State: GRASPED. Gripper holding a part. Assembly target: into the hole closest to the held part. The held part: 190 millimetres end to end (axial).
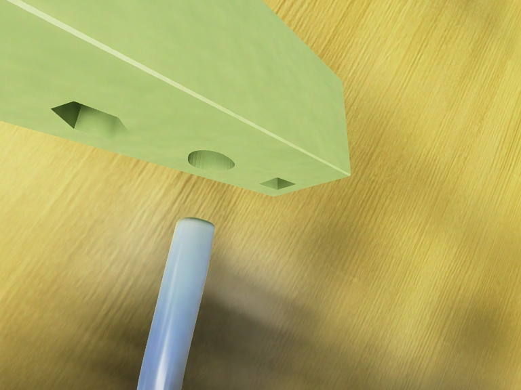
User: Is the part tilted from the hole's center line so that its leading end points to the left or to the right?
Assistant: Right
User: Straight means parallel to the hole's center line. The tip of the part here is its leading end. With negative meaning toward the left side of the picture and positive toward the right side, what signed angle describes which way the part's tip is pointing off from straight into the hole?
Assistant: +5°
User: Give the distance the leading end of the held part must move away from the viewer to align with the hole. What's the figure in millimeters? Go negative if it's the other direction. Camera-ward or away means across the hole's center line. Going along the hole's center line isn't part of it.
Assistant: -10.2
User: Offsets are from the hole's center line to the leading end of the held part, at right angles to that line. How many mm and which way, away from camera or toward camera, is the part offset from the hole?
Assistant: 10.2 mm away from the camera.
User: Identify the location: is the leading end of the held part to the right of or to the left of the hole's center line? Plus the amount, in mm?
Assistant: 2.7 mm left
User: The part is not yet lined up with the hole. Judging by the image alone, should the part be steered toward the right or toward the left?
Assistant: Toward the right
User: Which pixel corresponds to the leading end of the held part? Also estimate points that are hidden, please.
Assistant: (196, 218)
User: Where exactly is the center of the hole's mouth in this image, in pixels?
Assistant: (210, 161)
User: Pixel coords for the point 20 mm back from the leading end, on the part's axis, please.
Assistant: (185, 273)
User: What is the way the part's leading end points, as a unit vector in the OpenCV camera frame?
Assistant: [0.12, -0.95, 0.28]
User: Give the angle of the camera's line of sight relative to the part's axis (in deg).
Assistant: 82
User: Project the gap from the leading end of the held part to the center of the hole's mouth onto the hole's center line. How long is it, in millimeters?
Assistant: 19.5 mm
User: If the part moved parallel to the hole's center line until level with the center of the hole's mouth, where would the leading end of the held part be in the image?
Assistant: (202, 171)
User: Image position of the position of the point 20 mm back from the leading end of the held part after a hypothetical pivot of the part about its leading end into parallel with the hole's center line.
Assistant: (190, 274)
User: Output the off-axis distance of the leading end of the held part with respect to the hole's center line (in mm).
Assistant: 10.6
